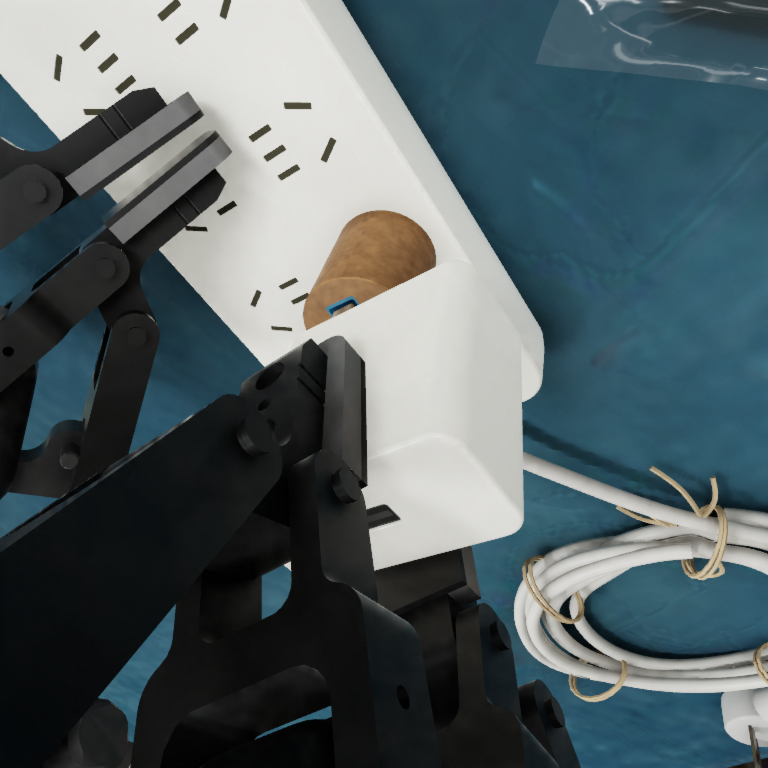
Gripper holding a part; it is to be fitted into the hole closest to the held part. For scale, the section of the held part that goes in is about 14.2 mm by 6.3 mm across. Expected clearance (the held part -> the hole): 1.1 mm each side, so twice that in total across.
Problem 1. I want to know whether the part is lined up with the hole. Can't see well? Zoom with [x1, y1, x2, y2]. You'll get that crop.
[300, 260, 430, 390]
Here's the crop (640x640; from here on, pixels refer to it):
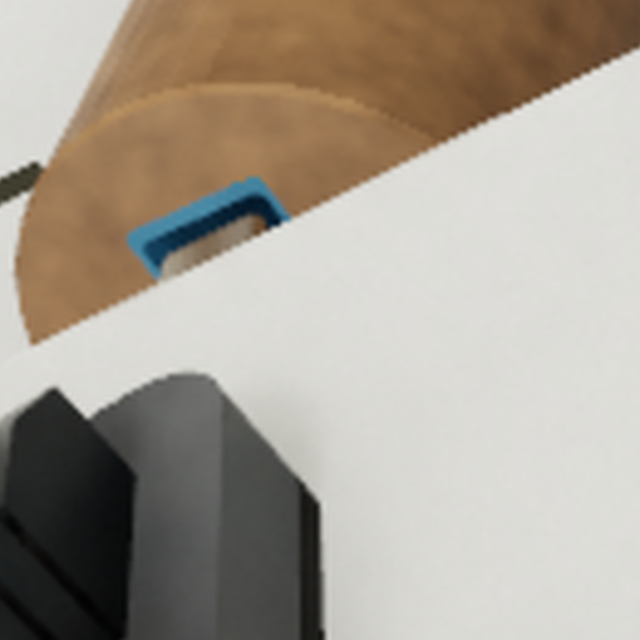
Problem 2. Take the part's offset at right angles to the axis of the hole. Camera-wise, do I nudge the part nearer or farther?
farther
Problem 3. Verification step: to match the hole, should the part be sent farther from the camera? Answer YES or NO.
YES
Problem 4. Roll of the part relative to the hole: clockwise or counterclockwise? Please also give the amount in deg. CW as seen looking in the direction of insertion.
counterclockwise, 0.4°
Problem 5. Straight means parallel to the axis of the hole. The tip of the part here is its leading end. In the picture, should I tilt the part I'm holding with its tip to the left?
No
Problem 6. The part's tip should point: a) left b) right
b
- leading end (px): (289, 326)
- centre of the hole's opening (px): (285, 329)
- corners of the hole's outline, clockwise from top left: (138, 245), (261, 189), (429, 411), (308, 460)
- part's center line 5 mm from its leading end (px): (273, 386)
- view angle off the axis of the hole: 40.3°
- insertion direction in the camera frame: [0.21, -0.66, 0.72]
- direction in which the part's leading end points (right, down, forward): [0.14, -0.68, 0.72]
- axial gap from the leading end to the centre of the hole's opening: 5 mm
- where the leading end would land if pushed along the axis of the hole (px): (309, 275)
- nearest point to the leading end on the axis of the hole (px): (264, 380)
